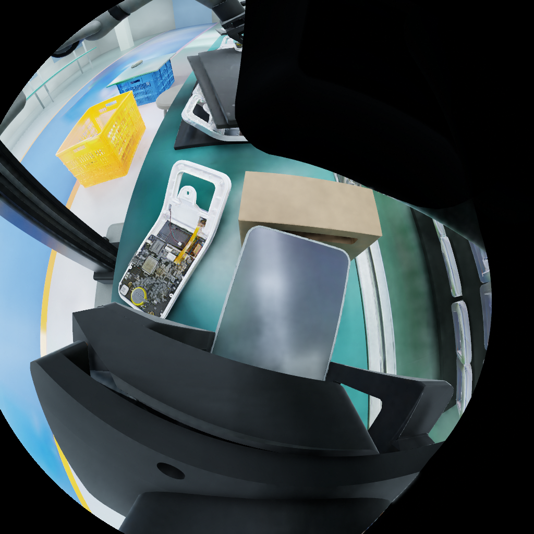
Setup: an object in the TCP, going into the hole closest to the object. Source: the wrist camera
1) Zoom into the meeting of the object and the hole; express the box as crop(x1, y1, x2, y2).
crop(210, 160, 430, 380)
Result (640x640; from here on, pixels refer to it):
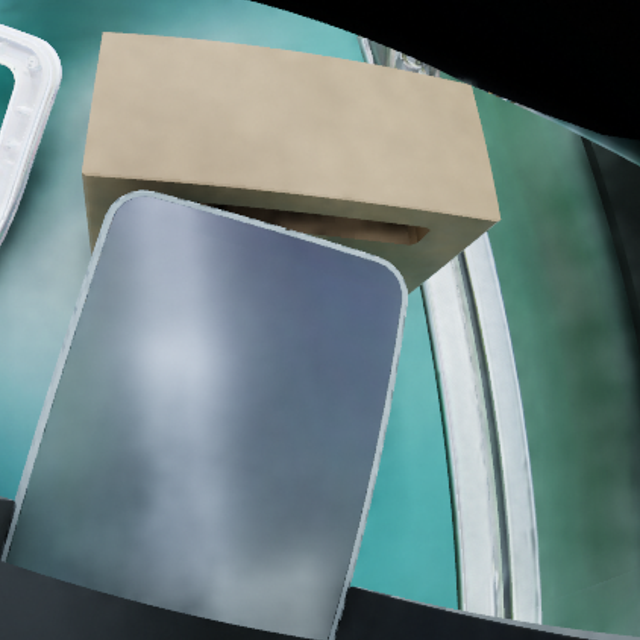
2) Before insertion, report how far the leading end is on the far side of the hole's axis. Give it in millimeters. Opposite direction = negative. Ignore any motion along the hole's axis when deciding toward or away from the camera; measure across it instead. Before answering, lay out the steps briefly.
Leading end at (265, 229), hole at (294, 222)
Gap along the axis ≈ 8.3 mm
Pushed straight in, it lands at (265, 198)
Its miss has a component of 23.9 px closer to the camera
Scale that way ≈ 1.86 px/mm
Offset = 23.9 / 1.86 = 12.8 mm
=> -12.8
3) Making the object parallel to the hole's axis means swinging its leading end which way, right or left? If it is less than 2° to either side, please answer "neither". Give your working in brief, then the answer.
Leading end at (265, 229)
50 mm back along its center line: (214, 438)
If it were straight, that would be at (264, 445)
The difference has a component of 49.7 px left
At about 4.7 px/mm, that's 49.7 / 4.7 = 10.6 mm
Its tail end leans asin(10.6 / 50) = 12° that way, so its leading end points right
=> left
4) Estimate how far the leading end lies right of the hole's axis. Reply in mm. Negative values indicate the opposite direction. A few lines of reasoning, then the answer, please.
Leading end at (265, 229), hole at (294, 222)
Gap along the axis ≈ 8.3 mm
Pushed straight in, it lands at (265, 198)
Its miss has a component of 28.1 px left
Scale that way ≈ 3.98 px/mm
Offset = 28.1 / 3.98 = 7.1 mm
=> -7.1
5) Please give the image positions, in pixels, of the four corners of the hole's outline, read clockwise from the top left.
(150, 198), (432, 228), (414, 245), (148, 219)
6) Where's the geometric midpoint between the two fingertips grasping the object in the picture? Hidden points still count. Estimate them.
(176, 577)
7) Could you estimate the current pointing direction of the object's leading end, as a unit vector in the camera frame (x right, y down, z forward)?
[0.26, -0.92, 0.28]
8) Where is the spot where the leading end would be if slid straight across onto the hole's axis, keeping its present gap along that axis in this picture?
(295, 251)
